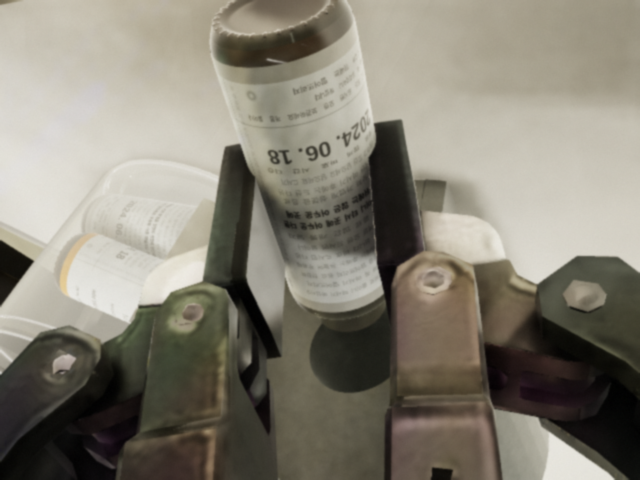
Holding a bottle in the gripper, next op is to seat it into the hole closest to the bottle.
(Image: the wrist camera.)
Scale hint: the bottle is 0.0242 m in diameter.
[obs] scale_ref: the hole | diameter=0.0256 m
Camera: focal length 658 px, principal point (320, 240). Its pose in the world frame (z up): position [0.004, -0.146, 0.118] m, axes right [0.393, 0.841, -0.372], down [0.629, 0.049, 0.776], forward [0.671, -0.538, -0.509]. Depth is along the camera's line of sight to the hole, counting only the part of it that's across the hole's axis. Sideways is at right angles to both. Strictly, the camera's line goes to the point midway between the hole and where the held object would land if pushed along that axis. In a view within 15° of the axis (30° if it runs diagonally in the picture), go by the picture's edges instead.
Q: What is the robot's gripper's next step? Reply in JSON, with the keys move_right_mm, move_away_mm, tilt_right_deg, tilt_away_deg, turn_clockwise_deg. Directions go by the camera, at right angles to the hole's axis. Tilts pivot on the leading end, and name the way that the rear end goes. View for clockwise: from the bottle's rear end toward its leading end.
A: {"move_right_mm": -3.5, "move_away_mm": -1.1, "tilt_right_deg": -13, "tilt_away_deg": 0, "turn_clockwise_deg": 0}
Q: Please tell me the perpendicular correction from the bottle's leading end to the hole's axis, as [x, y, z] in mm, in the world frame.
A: [0.0, -1.5, 3.3]
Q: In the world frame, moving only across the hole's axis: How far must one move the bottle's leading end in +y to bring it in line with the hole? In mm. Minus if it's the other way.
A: -1.5
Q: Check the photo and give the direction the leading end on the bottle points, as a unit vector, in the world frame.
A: [0.98, -0.14, 0.17]
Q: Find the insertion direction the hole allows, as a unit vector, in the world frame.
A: [1.00, 0.00, 0.00]
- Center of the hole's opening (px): (358, 343)
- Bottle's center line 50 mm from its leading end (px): (302, 115)
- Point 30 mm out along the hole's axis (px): (307, 268)
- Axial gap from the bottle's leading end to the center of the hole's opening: 11.9 mm
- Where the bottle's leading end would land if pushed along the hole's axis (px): (369, 332)
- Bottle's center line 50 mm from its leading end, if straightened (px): (248, 144)
